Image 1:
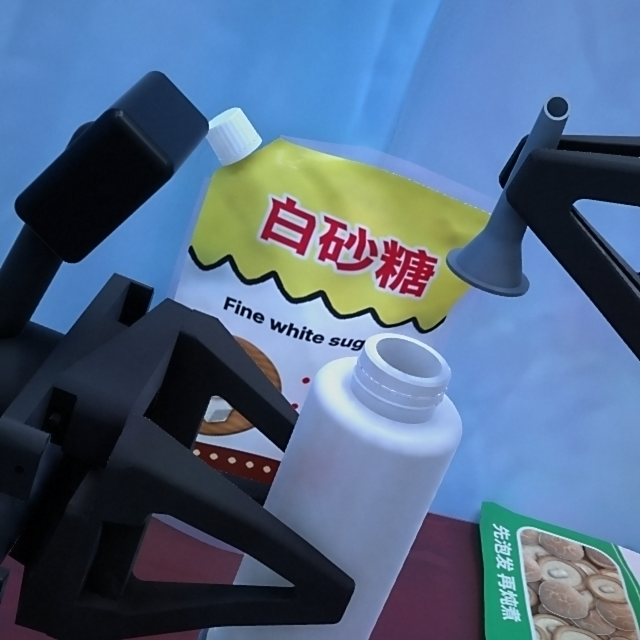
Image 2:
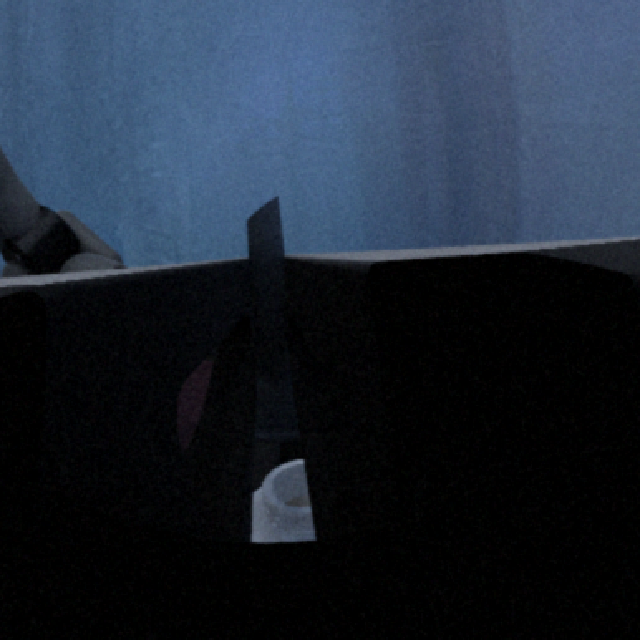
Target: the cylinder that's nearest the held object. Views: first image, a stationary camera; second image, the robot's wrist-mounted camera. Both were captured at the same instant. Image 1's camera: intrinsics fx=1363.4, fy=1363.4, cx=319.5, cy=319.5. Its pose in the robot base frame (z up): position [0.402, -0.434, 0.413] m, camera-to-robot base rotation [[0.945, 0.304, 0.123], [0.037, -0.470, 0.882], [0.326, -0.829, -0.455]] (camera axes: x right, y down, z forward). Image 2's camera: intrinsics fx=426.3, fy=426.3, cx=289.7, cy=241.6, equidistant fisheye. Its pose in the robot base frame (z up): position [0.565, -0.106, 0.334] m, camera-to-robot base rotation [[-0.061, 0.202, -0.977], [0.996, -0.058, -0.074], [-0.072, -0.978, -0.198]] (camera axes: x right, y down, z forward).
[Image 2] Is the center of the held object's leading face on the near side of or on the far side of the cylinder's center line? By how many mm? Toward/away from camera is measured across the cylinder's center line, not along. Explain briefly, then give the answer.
Image 2: bottom at (279, 414), cylinder at (304, 484)
Image 1: bottom at (486, 273), cylinder at (409, 357)
Let g be the gap along the axis, d the offset away from image 2's camera, and s the offset to the right in image 2
s ≈ -4.7 mm
In image 2 it looks 16.9 mm out along the axis: 0.72 g + 0.69 d + 0.02 s = 16.9
In image 1 it looks 27.7 mm out along the axis: 0.89 g - 0.15 d + 0.43 s = 27.7
Solving: g = 31.9 mm, d = -8.7 mm
Answer: Near side, 8.7 mm
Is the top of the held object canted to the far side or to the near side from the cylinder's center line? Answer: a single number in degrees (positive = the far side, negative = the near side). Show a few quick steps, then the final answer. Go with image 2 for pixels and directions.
If it were straight, the held object would be seen about 56° from end-on
It's seen about 57° from end-on
Its top leans 57 - 56 = 1° to the far side, so its bottom points to the near side
Answer: 1
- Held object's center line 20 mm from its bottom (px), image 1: (515, 205)
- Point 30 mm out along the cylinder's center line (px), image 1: (450, 263)
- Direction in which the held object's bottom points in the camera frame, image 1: [-0.31, 0.84, 0.45]
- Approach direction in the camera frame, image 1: [-0.33, 0.83, 0.45]
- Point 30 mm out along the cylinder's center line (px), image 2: (297, 399)
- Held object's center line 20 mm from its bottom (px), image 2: (272, 336)
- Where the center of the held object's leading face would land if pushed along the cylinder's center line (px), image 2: (289, 506)
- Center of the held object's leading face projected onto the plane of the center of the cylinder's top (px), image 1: (441, 374)
